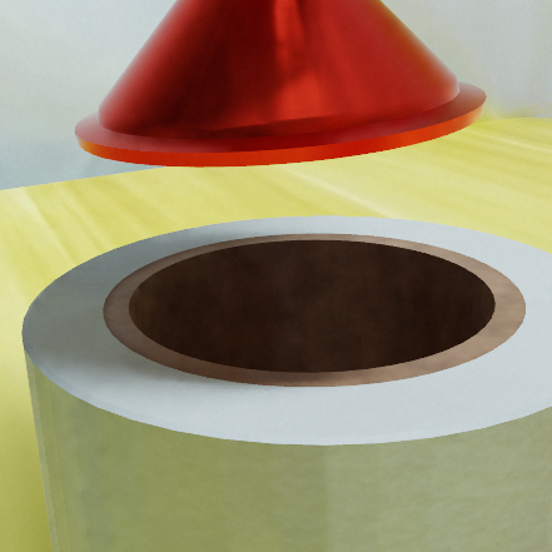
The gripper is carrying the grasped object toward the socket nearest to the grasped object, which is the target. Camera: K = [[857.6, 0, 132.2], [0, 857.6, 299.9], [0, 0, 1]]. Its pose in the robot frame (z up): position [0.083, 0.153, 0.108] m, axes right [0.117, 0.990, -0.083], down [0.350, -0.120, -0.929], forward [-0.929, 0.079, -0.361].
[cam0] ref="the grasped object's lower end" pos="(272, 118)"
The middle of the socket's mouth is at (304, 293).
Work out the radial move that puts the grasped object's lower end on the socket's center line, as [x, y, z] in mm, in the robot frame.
[-6.6, 7.0, 0.0]

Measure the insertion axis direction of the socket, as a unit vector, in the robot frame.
[0.00, 0.00, -1.00]

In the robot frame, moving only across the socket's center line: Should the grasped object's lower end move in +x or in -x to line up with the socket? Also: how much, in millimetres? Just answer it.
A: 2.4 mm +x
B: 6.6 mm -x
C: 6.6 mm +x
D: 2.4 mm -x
B

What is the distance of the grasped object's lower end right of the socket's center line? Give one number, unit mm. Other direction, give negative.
-4.9

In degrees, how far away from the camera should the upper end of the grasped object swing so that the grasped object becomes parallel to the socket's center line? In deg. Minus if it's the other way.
+1

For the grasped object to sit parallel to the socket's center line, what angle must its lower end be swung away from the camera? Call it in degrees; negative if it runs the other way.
-1

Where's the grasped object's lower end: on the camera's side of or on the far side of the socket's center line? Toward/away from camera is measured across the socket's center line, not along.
camera's side

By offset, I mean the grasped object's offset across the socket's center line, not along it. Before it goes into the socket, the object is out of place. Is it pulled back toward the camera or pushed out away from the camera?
Pulled back
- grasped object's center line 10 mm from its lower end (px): (269, 55)
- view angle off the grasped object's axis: 79°
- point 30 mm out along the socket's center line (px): (302, 132)
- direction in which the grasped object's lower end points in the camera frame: [0.11, 0.92, 0.37]
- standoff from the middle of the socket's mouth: 34.1 mm
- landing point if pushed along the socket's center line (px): (277, 311)
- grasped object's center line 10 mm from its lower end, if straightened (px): (270, 55)
